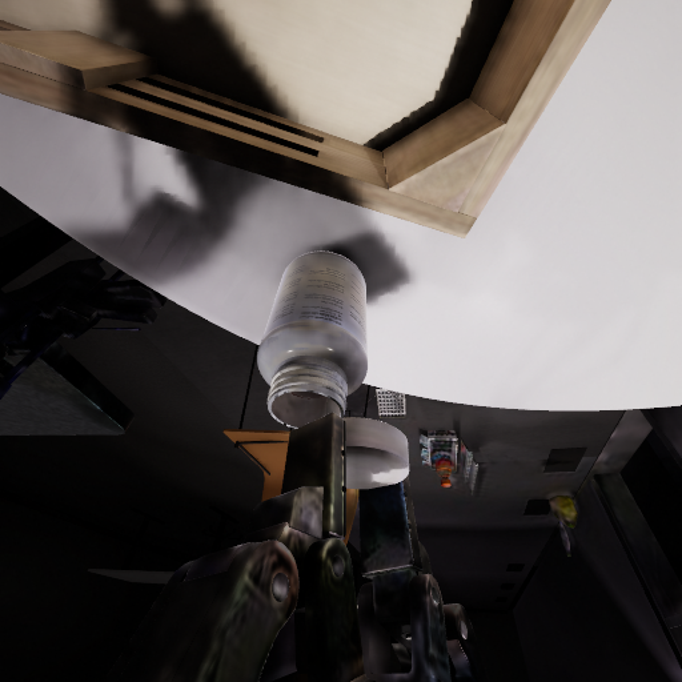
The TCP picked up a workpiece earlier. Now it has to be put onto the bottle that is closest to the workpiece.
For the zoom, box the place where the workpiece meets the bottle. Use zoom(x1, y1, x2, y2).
zoom(190, 210, 530, 550)
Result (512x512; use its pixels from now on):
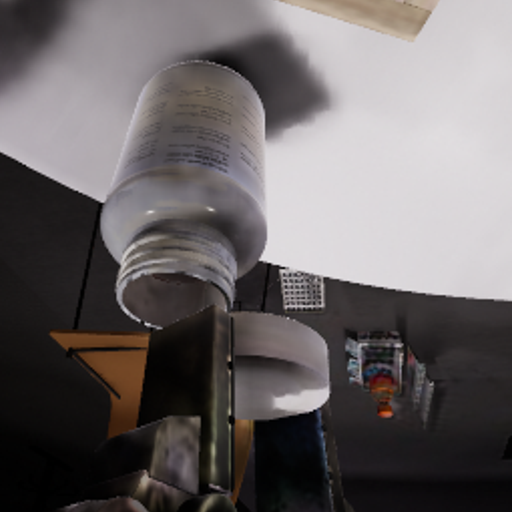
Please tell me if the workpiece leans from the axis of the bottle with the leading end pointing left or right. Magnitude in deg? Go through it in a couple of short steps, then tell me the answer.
Leading end at x=250, y=351
10 mm back along its center line: x=249, y=388
If it were straight, that would be at x=250, y=388
The difference has a component of 0.6 px left
At about 3.99 px/mm, that's 0.6 / 3.99 = 0.2 mm
Its tail end leans asin(0.2 / 10) = 1° that way, so its leading end points right
Answer: right, 1 degree
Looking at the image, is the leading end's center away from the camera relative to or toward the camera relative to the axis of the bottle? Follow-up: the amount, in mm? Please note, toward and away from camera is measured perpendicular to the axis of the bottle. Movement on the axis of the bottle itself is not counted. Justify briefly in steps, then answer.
Leading end at x=250, y=351, bottle at x=174, y=303
Gap along the axis ≈ 16.2 mm
Pushed straight on, it lands at x=251, y=298
Its miss has a component of 10.9 px toward the camera
Scale that way ≈ 1.84 px/mm
Offset = 10.9 / 1.84 = 5.9 mm
Answer: toward, 5.9 mm
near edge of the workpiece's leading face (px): x=259, y=311
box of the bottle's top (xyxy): [116, 269, 231, 332]
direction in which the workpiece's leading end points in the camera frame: [0.06, -0.71, 0.70]
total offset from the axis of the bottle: 23.2 mm
